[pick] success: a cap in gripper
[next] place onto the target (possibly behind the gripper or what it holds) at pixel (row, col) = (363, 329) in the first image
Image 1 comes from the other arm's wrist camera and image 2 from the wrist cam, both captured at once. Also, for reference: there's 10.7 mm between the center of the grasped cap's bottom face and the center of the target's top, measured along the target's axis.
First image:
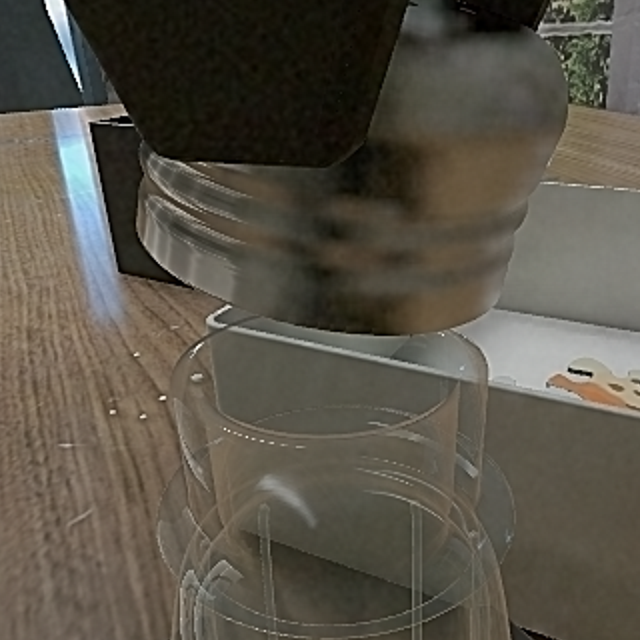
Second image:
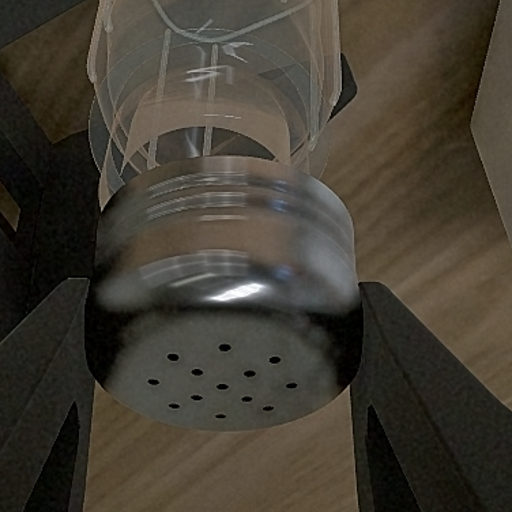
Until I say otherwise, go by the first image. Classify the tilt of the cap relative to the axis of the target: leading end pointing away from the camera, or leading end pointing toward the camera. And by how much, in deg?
Away, 5°

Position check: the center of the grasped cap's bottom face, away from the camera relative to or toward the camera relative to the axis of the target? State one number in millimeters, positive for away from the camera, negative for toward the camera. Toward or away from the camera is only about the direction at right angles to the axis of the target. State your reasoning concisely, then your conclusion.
The first image: leading end at (325, 242), target at (329, 363)
The second image: leading end at (225, 240), target at (204, 200)
Let g be the gap along the axis, d the offset away from the first image's camera, and s the offset to the right in the first image
s ≈ 0.1 mm
In the first image it looks 11.1 mm out along the axis: 0.89 g + 0.45 d = 11.1
In the second image it looks 3.1 mm across the axis (right is positive): 0.85 d + 0.53 s = 3.1
Solving: g = 10.7 mm, d = 3.6 mm
Answer: 3.6

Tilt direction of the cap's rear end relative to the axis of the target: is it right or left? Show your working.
Leading end at (325, 242)
10 mm back along its center line: (345, 132)
If it were straight, that would be at (319, 128)
The difference has a component of 25.0 px right
At about 11.8 px/mm, that's 25.0 / 11.8 = 2.1 mm
Its rear end leans asin(2.1 / 10) = 12° that way, so its leading end points left
Answer: Right
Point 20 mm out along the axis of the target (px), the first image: (319, 144)
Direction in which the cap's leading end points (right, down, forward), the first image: [-0.19, 0.80, 0.57]
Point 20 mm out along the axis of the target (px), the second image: (196, 297)
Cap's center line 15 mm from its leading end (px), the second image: (223, 339)
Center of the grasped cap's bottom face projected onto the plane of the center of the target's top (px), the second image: (228, 192)
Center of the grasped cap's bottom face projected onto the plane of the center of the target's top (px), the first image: (329, 347)
